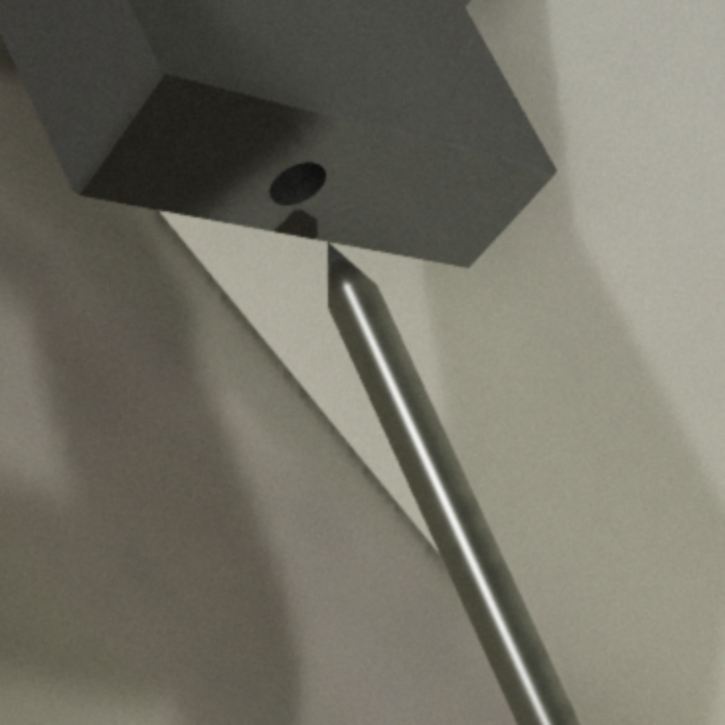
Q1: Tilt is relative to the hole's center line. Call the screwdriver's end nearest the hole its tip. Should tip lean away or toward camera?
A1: away

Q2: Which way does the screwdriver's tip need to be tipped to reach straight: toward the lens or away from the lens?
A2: Away from the lens, by 5°.

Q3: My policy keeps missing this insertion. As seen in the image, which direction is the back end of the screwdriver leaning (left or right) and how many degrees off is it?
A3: Left, 2 degrees
